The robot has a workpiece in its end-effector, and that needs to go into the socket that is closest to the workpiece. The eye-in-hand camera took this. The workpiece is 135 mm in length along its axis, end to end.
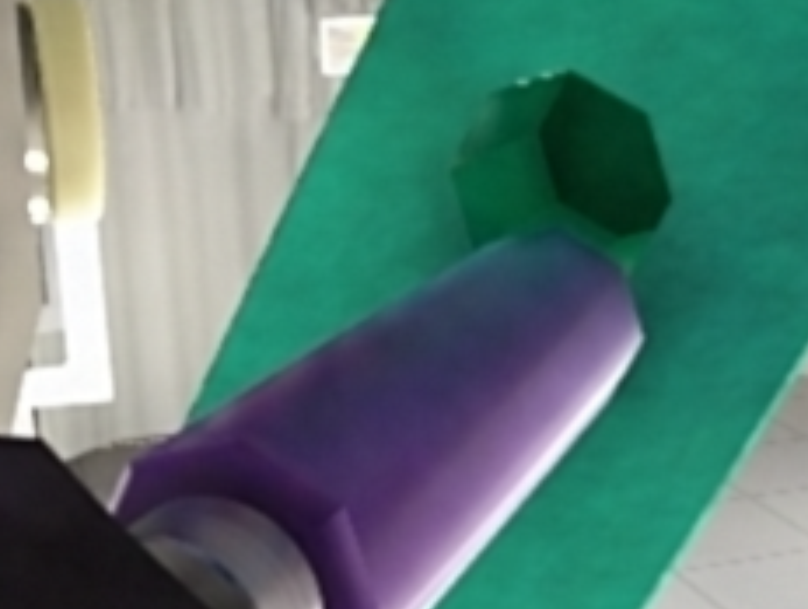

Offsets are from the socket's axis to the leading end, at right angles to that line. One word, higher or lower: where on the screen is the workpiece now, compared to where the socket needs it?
lower
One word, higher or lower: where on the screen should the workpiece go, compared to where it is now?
higher
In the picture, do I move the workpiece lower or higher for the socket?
Move it higher in the picture.
